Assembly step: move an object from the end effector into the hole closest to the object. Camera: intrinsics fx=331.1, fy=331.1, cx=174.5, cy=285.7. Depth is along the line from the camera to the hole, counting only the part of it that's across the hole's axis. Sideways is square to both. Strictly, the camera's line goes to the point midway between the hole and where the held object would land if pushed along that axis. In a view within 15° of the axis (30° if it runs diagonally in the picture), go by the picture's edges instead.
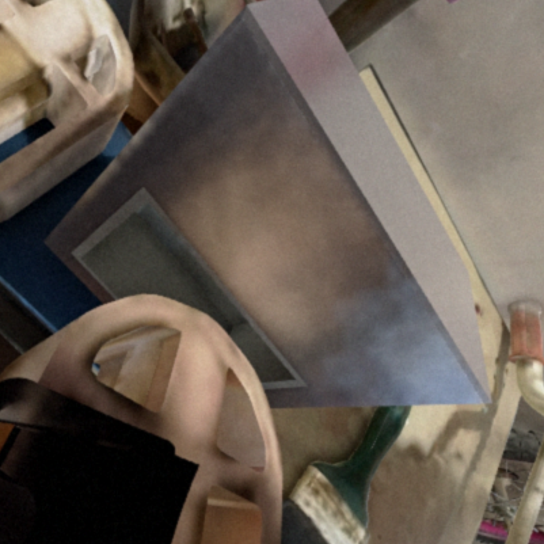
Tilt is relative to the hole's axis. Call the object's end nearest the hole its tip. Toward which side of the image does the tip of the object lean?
Left
